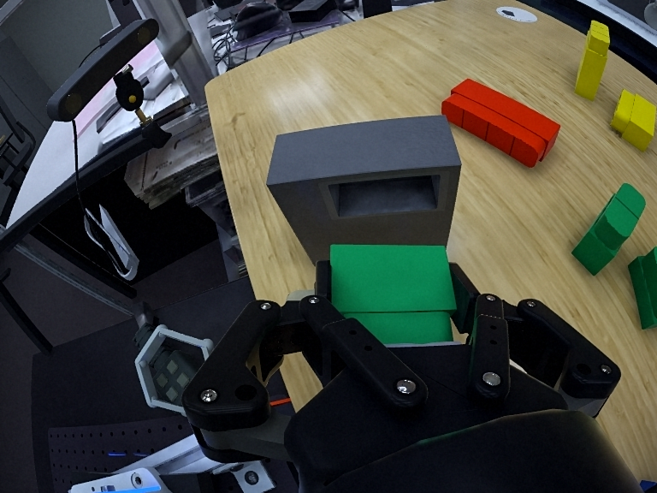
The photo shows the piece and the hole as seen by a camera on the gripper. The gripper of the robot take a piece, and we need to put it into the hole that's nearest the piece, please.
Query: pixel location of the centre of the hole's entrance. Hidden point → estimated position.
(385, 197)

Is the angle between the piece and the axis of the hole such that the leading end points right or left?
left

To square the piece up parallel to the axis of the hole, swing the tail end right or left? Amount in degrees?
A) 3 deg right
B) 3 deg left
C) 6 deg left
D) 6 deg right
B

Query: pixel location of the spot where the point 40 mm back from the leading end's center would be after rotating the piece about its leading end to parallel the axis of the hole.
(387, 329)

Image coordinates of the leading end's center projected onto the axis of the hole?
(389, 251)

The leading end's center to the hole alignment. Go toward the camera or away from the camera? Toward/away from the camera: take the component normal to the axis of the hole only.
toward

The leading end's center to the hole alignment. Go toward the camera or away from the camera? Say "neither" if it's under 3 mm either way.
toward

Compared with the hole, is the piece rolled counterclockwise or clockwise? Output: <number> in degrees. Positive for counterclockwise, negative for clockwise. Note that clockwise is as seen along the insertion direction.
-13

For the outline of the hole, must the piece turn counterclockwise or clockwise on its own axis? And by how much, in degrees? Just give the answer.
counterclockwise, 13 deg

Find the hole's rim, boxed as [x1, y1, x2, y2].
[327, 174, 440, 217]

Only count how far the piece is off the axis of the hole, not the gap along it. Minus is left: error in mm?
-2.7 mm

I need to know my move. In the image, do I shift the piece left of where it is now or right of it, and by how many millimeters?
Right of it, 2.7 mm

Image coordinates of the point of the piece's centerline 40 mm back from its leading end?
(391, 327)

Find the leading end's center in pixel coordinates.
(385, 260)

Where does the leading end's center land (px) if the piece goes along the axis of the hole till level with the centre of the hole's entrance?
(382, 207)

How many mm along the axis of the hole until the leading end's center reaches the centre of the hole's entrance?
37.0 mm

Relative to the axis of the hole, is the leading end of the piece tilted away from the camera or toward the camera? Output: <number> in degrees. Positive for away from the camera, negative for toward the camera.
4

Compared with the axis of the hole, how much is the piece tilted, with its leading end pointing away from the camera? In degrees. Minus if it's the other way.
4
